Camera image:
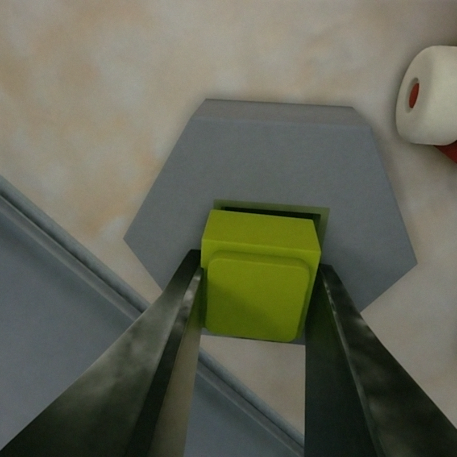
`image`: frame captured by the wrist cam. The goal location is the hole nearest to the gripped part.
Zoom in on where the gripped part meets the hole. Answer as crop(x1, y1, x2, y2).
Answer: crop(170, 130, 410, 370)
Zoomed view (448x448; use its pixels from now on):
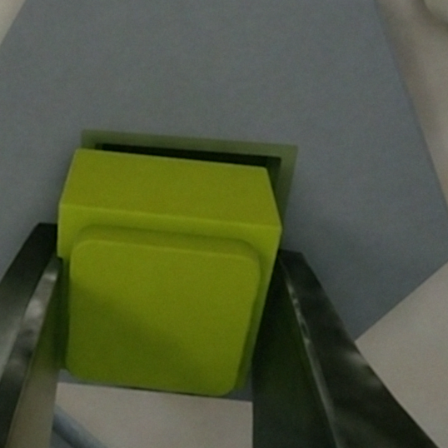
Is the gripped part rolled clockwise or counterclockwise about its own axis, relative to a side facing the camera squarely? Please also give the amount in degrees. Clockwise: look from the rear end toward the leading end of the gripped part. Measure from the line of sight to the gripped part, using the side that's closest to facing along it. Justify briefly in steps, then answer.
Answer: Across its leading end, its midline runs from [72, 227] to [250, 246]
Square to the camera, that would run from [71, 233] to [251, 240]
So it's rolled about 4° clockwise
Answer: 4 degrees clockwise
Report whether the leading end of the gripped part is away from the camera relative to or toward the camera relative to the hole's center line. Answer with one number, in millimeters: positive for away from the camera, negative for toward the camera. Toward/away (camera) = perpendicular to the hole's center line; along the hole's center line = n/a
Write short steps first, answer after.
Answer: Leading end at [160, 236], hole at [179, 227]
Gap along the axis ≈ 5.7 mm
Pushed straight in, it lands at [161, 219]
Its miss has a component of 7.3 px toward the camera
Scale that way ≈ 4.51 px/mm
Offset = 7.3 / 4.51 = 1.6 mm
Answer: -1.6
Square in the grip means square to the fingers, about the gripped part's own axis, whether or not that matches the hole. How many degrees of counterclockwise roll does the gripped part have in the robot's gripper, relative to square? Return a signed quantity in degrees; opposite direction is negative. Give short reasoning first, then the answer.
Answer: Across its leading end, its midline runs from [72, 227] to [250, 246]
Square in the fingers, that would run from [71, 228] to [250, 245]
So it's rolled about 1° clockwise
Answer: -1
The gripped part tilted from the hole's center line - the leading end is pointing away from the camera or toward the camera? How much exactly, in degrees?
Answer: 2 degrees away
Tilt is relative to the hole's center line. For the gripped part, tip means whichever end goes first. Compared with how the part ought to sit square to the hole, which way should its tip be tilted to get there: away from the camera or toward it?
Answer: Toward it
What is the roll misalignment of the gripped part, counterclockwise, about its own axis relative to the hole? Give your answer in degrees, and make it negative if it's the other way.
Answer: -2
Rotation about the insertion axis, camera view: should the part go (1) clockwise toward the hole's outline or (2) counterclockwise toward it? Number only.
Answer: 2
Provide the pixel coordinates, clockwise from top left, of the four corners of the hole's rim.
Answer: [94, 142], [282, 156], [255, 302], [90, 287]
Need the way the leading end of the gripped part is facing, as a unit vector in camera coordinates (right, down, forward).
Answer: [0.09, -0.47, 0.88]
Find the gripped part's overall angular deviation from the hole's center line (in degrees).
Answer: 2
